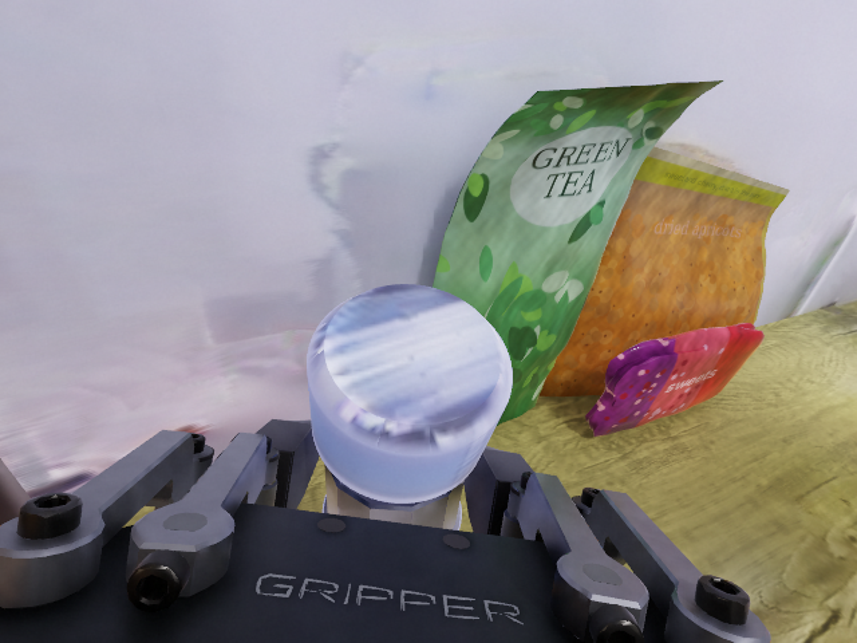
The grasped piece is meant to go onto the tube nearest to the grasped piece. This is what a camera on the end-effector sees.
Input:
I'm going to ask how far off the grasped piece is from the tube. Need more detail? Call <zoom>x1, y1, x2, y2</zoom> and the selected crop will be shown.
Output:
<zoom>260, 300, 580, 620</zoom>
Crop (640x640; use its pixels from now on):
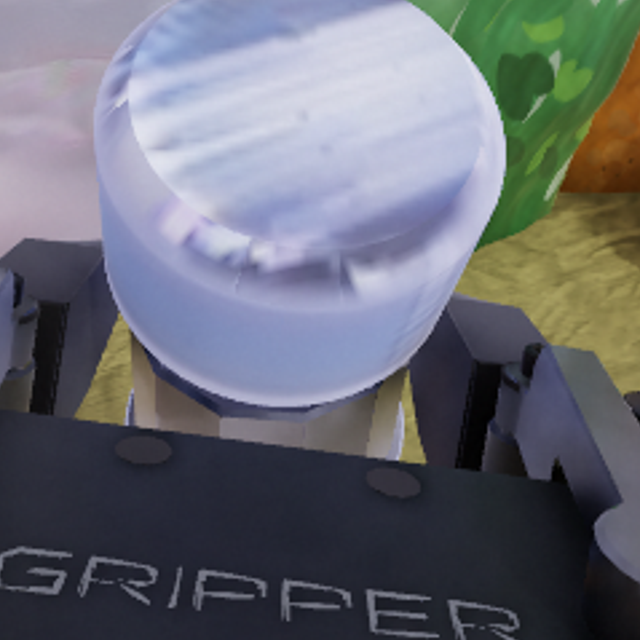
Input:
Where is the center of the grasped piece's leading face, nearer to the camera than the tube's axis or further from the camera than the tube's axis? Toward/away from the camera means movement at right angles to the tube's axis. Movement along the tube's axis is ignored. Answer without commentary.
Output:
Nearer
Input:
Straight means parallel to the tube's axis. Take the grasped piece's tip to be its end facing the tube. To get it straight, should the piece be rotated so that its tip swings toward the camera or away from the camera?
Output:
Toward the camera
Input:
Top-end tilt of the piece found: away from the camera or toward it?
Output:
The top end is tilted 13° toward the camera.
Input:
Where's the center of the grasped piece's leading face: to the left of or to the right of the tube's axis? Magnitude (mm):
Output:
0 mm
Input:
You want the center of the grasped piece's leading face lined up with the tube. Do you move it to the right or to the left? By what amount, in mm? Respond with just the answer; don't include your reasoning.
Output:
0 mm
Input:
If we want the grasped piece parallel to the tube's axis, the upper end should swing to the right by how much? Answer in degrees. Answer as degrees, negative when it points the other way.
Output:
-4
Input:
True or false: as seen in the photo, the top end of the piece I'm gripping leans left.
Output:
False
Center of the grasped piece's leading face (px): (281, 238)
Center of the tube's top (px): (275, 294)
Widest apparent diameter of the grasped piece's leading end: 344 px
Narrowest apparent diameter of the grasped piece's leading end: 304 px
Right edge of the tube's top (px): (416, 302)
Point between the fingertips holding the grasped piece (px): (271, 265)
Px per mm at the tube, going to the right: 6.2
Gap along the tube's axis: 15 mm
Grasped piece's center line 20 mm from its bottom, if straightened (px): (288, 135)
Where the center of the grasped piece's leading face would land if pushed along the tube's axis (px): (276, 305)
